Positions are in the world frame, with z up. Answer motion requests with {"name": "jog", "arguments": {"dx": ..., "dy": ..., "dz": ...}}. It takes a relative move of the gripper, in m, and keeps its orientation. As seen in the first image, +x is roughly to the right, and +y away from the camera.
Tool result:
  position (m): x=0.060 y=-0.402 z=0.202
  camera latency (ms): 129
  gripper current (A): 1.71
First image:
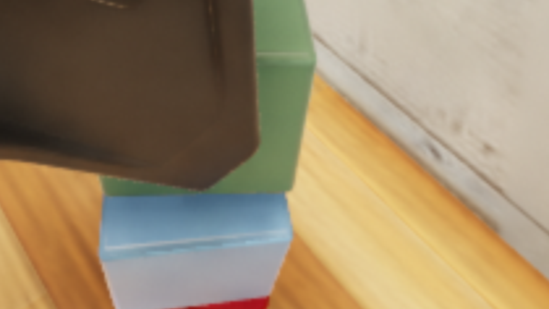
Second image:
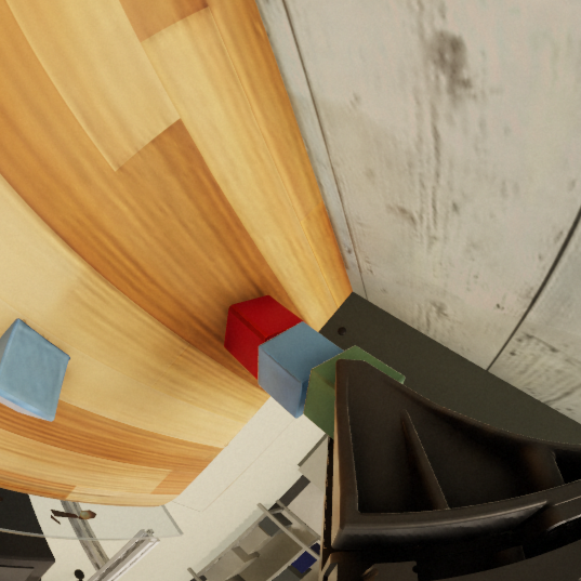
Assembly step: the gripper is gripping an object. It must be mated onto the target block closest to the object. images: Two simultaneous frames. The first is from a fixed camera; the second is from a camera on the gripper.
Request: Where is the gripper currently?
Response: x=0.060 y=-0.402 z=0.202
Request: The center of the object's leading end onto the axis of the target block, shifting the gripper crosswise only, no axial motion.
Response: {"name": "jog", "arguments": {"dx": 0.000, "dy": -0.006, "dz": 0.000}}
